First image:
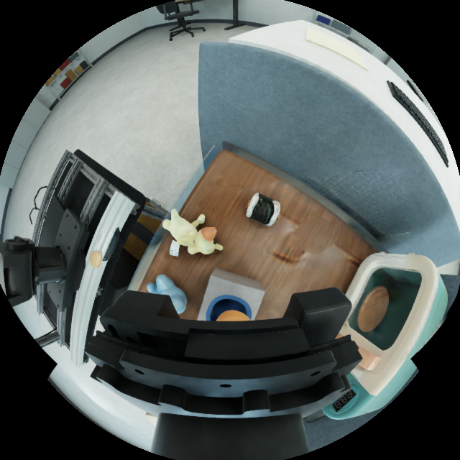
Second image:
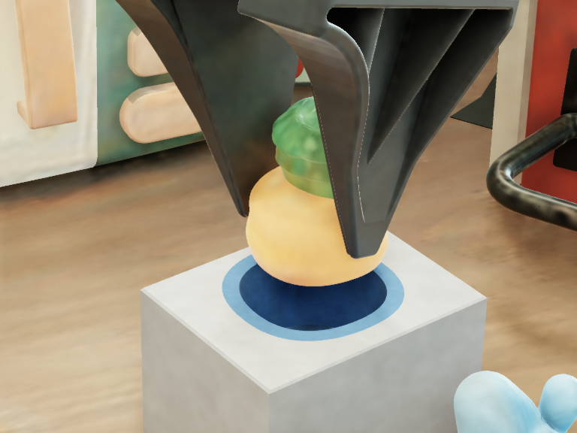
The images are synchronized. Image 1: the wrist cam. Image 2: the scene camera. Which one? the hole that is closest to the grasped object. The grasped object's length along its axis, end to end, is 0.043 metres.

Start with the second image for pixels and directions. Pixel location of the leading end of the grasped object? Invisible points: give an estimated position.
(315, 251)
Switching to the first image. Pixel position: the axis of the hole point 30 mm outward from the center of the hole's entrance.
(227, 329)
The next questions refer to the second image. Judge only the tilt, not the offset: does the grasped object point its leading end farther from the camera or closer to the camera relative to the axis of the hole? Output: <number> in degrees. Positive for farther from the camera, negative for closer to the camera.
-1
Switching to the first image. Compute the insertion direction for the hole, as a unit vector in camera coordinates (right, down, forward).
[0.02, 0.09, 1.00]
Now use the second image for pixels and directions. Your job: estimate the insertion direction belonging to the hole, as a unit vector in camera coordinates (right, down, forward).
[-0.02, 0.85, 0.52]
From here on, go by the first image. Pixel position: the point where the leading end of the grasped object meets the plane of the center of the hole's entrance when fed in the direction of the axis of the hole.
(233, 322)
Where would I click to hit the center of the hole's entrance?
(228, 316)
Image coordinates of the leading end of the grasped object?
(233, 325)
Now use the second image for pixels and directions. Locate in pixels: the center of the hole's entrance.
(312, 288)
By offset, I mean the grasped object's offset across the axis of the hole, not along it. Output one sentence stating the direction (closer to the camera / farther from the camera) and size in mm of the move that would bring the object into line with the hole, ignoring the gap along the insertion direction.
Move it 9 mm closer to the camera.
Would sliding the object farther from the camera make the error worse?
Yes
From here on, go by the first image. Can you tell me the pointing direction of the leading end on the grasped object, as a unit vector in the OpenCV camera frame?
[0.03, 0.07, 1.00]
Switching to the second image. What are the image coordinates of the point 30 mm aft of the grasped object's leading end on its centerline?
(320, 156)
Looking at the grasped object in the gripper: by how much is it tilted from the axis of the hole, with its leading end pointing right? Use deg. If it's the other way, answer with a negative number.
-1
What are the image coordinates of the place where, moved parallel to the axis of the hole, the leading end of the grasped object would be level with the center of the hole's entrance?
(314, 270)
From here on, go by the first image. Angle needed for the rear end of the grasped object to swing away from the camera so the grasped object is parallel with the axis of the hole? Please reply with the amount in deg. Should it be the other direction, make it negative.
-1
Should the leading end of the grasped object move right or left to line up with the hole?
Left
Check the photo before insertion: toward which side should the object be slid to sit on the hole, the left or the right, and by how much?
The left, 5 mm
